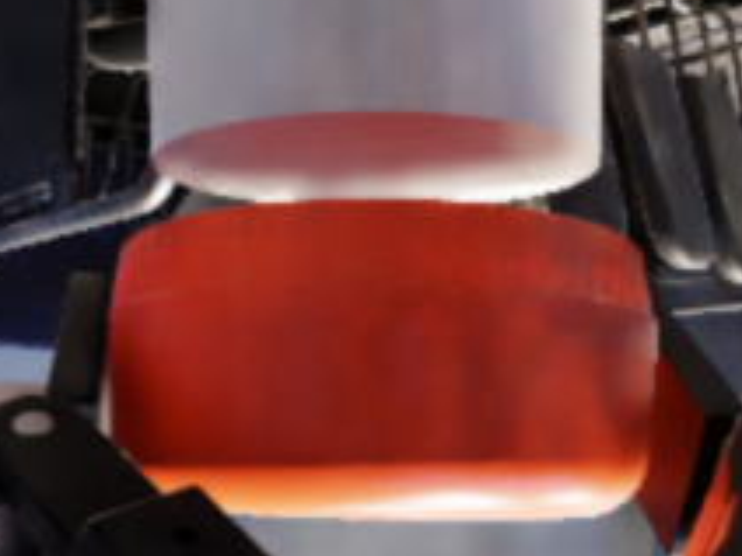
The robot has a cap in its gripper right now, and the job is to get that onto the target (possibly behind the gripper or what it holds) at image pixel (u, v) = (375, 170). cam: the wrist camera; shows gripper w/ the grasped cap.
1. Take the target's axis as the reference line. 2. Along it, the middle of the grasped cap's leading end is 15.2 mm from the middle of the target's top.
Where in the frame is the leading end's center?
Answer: (381, 263)
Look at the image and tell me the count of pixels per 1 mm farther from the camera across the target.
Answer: 1.4
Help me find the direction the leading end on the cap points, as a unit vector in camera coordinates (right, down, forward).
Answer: [0.04, -0.98, 0.21]
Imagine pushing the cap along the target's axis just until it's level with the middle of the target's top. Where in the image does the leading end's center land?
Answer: (381, 156)
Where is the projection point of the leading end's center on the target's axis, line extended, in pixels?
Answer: (375, 272)
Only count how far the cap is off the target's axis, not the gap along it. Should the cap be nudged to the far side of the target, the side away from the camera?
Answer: Yes
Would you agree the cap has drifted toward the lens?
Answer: Yes
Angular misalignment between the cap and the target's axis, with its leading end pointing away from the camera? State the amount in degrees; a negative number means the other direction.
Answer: 4
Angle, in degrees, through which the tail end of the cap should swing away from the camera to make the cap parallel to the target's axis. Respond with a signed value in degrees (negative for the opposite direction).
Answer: 4
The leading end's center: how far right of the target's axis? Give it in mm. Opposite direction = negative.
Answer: 0.8
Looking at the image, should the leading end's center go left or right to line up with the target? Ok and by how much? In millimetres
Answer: Left, 0.8 mm
